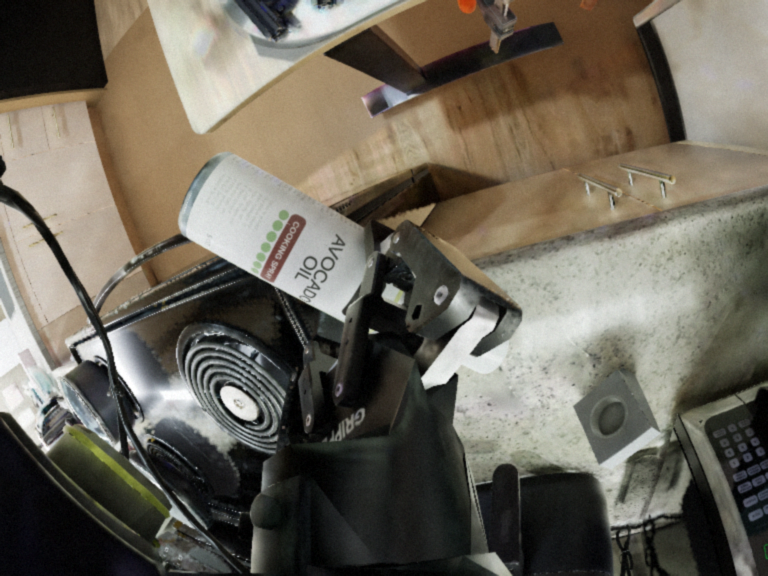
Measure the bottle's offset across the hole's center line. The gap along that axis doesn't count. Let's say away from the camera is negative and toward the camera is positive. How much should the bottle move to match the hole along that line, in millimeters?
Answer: +14.8 mm
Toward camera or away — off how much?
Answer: 14.8 mm away from the camera.
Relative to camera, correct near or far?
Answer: Near
